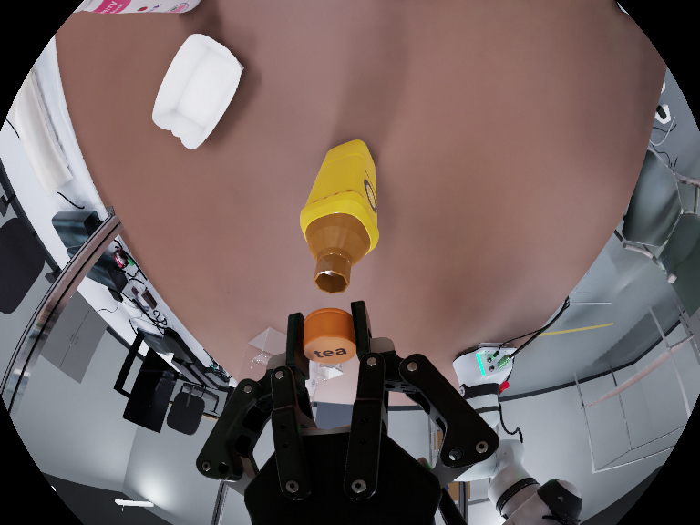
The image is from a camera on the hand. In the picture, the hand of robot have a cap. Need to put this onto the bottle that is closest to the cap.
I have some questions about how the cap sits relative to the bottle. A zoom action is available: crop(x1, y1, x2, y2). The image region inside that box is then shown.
crop(280, 240, 410, 370)
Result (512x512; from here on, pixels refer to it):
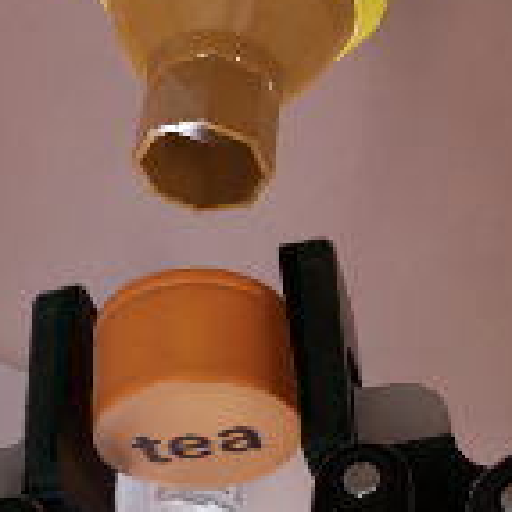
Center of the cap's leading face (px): (194, 327)
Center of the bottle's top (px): (201, 169)
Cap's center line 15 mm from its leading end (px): (197, 408)
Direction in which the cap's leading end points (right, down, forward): [-0.08, -0.63, 0.77]
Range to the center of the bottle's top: 18.3 cm
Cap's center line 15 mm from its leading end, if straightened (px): (183, 412)
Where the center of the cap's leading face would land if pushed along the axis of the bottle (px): (218, 157)
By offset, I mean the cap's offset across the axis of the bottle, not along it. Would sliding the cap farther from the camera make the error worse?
No
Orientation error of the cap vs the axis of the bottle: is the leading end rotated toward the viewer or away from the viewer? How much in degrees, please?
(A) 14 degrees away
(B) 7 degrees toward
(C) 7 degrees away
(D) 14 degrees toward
C
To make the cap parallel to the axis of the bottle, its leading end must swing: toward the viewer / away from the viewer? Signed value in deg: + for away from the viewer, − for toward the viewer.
-7
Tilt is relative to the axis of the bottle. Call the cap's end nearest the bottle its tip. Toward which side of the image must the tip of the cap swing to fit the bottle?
Right
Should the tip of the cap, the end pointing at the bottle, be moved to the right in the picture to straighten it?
Yes
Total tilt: 10 degrees
